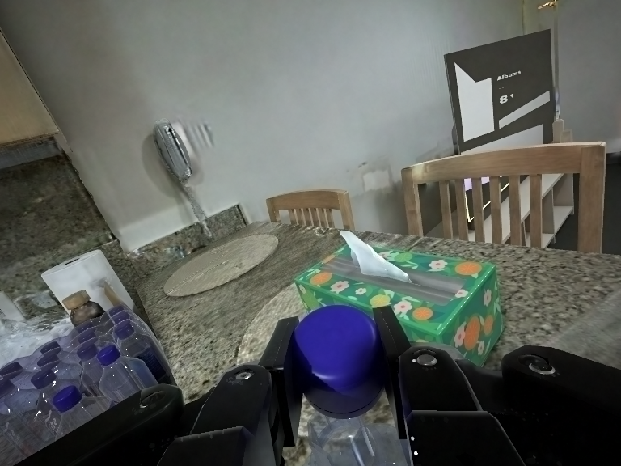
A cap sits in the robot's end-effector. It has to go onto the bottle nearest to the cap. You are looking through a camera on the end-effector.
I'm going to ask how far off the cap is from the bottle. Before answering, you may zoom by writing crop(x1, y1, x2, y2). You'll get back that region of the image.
crop(260, 266, 460, 466)
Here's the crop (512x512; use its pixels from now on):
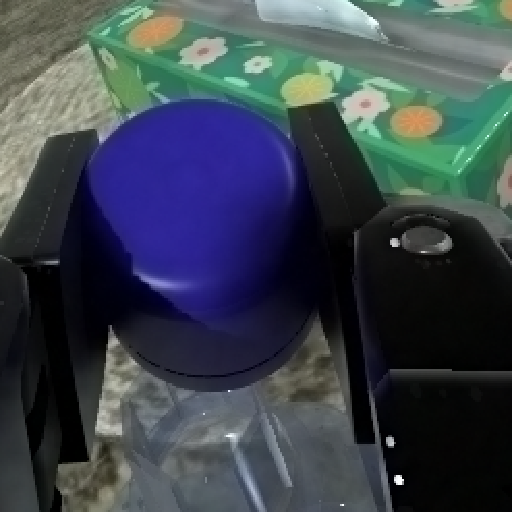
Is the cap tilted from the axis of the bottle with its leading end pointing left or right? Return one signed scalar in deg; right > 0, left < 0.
-3.5
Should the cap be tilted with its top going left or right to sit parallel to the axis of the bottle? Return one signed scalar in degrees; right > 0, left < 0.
-3.5
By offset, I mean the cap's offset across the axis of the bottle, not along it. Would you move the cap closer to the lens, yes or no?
No
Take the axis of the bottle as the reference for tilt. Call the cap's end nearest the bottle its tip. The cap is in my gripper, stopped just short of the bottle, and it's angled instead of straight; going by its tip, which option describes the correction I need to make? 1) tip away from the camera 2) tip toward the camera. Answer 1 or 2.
2
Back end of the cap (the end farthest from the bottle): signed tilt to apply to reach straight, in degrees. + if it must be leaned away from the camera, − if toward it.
16.1°
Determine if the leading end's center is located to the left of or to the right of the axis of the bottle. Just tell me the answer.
right
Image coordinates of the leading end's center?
[209, 273]
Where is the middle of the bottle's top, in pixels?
[190, 405]
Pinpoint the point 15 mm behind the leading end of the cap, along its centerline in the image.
[195, 207]
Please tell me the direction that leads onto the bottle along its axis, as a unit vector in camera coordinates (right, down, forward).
[0.31, 0.90, 0.32]
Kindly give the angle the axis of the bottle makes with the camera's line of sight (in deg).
38.4
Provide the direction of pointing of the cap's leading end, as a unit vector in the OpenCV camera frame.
[0.18, 0.81, 0.56]
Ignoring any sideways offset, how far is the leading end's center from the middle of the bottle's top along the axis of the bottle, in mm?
29.1 mm
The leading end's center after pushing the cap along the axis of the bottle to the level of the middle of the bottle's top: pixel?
[264, 418]
